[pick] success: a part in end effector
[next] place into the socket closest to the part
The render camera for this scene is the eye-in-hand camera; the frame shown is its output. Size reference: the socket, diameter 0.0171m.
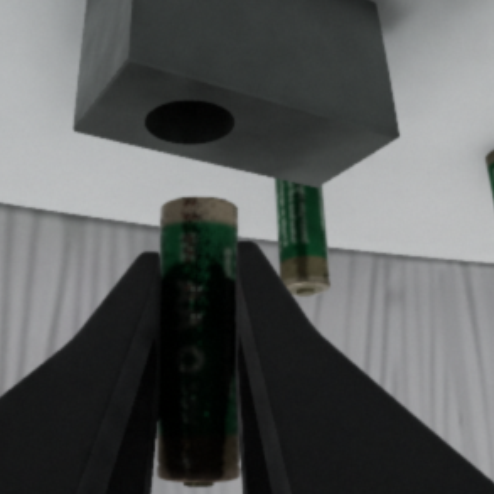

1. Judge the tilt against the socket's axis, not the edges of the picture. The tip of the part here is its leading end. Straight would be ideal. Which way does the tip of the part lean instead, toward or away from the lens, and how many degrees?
Toward the lens, 6°
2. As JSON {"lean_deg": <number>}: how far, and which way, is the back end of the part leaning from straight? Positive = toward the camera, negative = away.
{"lean_deg": -6}
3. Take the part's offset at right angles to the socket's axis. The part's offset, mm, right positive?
1.7 mm
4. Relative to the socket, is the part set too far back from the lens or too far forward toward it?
Too far back from the lens, 2.1 mm.
